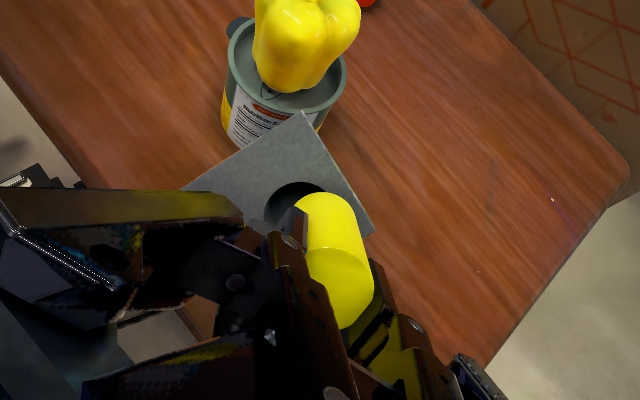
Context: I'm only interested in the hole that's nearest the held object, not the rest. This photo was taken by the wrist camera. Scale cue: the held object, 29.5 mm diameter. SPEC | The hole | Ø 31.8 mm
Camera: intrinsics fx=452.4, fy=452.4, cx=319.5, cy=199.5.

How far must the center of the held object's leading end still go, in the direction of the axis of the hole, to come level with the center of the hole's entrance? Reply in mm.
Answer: Unclear from nearly end-on: about 0 to 20 mm. A side view would settle it.
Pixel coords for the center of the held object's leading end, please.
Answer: (321, 224)
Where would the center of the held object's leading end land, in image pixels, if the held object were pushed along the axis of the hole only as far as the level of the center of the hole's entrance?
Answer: (321, 222)
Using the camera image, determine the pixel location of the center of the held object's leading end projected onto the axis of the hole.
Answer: (300, 219)
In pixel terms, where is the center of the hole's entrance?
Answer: (300, 217)
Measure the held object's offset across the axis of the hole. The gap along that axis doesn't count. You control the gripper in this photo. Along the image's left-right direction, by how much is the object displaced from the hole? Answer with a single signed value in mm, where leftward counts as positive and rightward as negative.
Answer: -9.1 mm
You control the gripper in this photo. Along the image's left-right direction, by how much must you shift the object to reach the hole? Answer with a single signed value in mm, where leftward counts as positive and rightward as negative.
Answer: +9.1 mm
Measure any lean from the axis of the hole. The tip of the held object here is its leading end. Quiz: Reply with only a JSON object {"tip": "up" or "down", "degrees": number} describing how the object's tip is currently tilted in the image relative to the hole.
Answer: {"tip": "up", "degrees": 5.0}
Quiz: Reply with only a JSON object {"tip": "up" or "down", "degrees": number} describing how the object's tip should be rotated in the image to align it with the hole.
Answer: {"tip": "down", "degrees": 5.0}
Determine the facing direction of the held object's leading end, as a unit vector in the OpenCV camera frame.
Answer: [-0.02, -0.30, 0.95]
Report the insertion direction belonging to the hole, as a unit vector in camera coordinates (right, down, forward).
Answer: [-0.03, -0.21, 0.98]
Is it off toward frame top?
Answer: No
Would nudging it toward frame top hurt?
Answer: No
